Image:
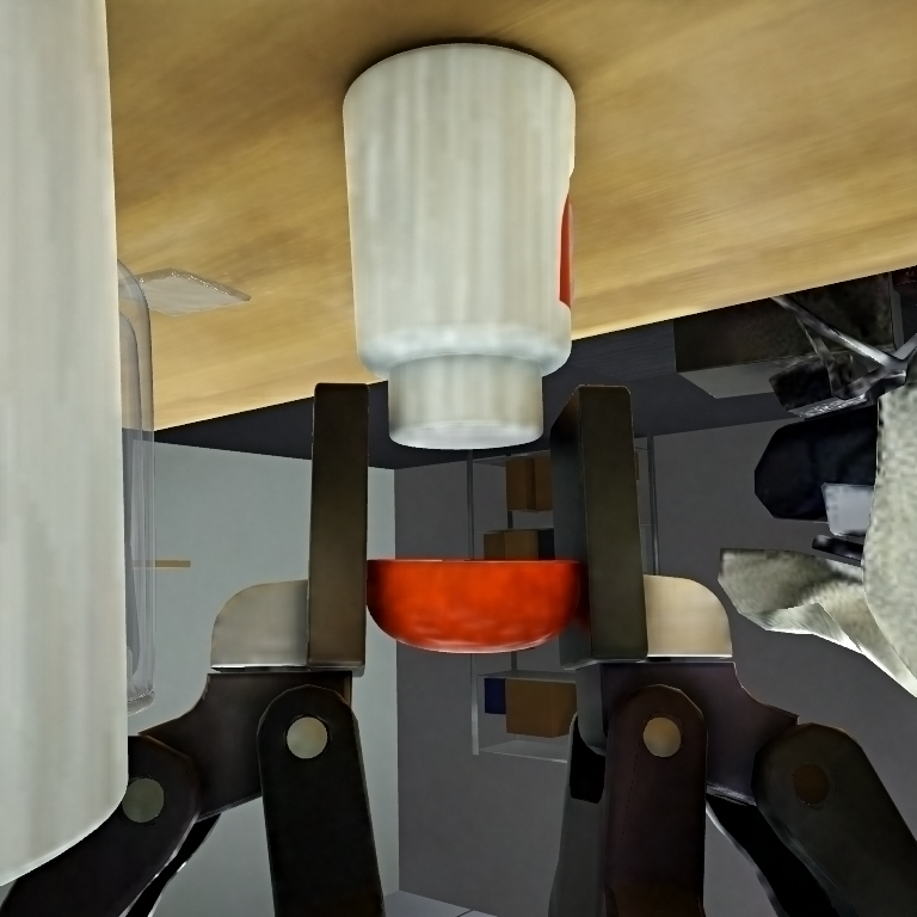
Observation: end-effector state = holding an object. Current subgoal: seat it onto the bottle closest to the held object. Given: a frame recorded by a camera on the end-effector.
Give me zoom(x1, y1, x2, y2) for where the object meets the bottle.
zoom(180, 340, 550, 710)
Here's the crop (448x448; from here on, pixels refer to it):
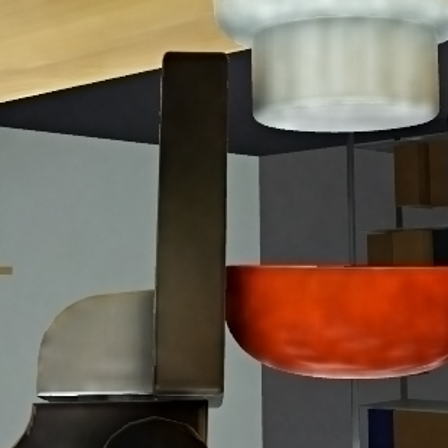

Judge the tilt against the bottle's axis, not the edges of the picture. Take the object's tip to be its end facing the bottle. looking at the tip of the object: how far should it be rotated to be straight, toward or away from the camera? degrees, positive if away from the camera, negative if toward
+1.7°

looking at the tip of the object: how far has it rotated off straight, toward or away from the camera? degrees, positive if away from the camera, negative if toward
-1.7°

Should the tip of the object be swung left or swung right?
It should be swung left.

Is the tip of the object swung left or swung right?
It's swung right.

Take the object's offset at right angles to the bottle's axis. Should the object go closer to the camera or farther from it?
Farther

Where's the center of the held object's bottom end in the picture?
(353, 266)

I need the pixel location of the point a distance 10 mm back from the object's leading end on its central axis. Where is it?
(353, 355)

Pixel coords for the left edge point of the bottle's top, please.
(252, 121)

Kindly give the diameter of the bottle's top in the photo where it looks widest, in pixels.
187

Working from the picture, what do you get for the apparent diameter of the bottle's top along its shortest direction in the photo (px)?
29

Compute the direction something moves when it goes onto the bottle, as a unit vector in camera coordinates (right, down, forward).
[-0.02, -0.99, 0.13]

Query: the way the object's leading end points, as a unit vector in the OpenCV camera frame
[0.00, -0.99, 0.10]

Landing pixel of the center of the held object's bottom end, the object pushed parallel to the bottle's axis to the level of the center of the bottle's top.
(349, 115)

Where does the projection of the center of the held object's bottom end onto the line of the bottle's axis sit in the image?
(349, 266)

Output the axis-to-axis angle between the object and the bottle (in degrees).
2.3

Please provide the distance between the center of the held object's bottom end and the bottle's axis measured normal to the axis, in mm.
2.8
